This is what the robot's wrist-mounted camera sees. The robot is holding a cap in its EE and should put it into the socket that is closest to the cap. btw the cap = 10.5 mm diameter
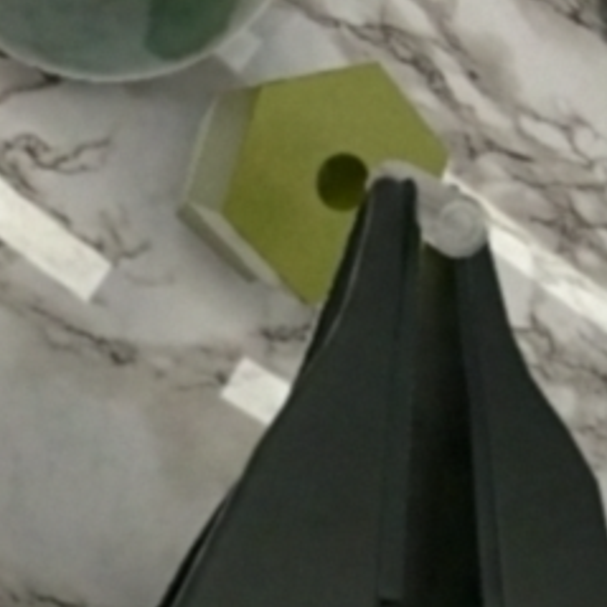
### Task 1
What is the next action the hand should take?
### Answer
Swing the cap's back end 5.9° toward the top of the picture and 13.3° further from the camera, pivoting on its leading end. Shift the cap 5 mm further from the camera. Then slide it straight in.
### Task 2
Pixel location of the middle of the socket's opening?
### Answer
[343, 182]
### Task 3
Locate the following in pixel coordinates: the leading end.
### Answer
[392, 187]
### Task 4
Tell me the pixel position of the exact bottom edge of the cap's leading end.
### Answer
[387, 213]
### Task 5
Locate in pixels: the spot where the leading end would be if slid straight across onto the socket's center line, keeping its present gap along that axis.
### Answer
[414, 193]
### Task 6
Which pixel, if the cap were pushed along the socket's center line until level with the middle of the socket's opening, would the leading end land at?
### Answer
[324, 176]
